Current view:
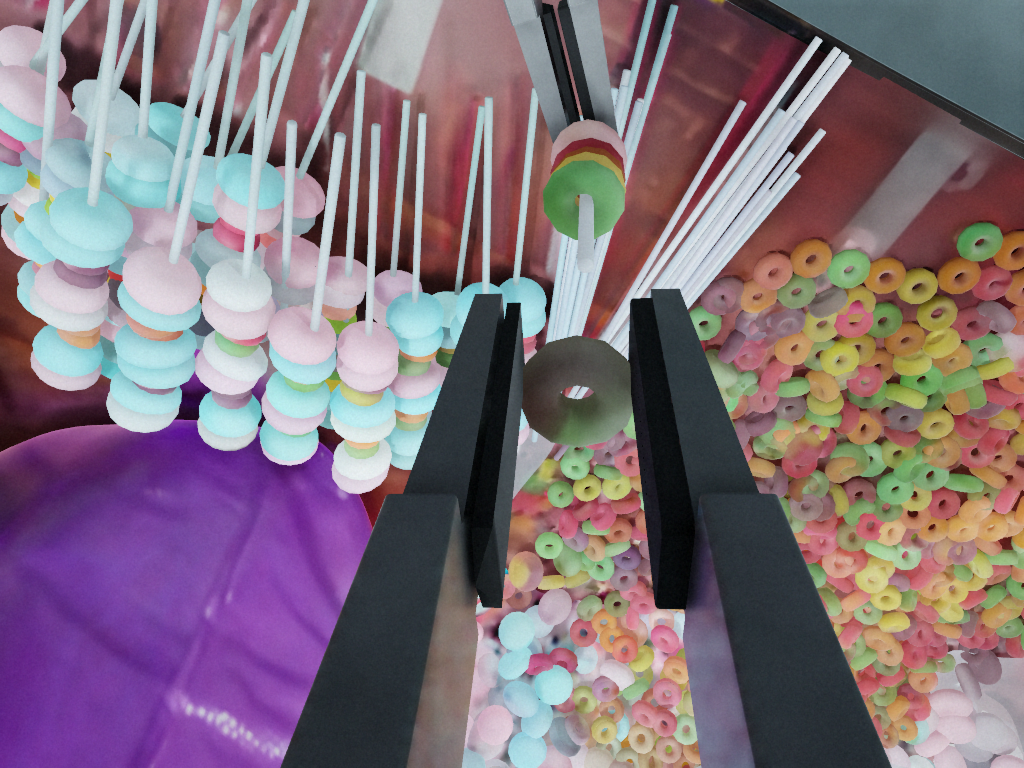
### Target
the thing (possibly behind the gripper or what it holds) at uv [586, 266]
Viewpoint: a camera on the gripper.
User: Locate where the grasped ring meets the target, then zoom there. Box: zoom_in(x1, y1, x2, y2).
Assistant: zoom_in(450, 190, 670, 410)
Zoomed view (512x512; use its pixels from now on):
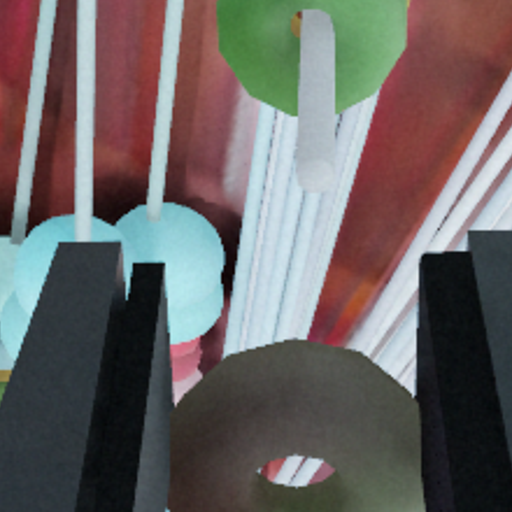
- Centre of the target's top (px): (316, 177)
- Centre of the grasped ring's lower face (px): (296, 437)
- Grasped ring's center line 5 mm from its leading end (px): (296, 482)
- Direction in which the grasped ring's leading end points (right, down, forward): [0.07, -0.58, 0.81]
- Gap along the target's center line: 29 mm
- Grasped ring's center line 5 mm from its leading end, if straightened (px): (295, 481)
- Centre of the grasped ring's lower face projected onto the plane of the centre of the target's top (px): (297, 234)
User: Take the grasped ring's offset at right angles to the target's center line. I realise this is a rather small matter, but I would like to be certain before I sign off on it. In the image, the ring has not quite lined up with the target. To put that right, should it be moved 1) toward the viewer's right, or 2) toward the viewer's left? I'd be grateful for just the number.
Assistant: 1
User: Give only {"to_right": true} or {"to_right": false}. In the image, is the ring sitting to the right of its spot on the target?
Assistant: {"to_right": false}
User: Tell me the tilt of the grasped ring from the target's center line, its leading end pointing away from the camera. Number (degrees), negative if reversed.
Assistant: 0
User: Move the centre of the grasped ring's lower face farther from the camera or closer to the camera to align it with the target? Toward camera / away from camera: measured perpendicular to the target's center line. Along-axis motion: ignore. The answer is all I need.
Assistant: Closer
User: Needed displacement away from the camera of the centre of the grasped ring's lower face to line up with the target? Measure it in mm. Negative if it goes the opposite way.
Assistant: -5
